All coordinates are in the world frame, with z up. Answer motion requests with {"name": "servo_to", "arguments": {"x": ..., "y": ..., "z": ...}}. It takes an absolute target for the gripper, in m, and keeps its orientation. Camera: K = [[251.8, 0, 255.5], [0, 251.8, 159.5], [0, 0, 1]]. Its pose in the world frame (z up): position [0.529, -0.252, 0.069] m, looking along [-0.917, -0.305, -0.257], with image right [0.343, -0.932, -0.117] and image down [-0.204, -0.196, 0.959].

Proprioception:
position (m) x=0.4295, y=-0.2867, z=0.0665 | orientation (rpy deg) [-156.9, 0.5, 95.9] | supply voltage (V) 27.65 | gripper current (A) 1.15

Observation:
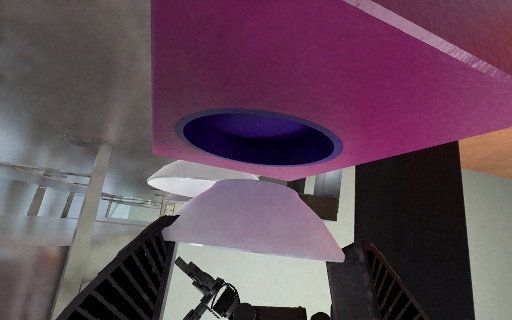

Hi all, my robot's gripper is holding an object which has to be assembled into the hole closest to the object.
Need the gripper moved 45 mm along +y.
{"name": "servo_to", "arguments": {"x": 0.4295, "y": -0.2417, "z": 0.0665}}
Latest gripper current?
1.15 A
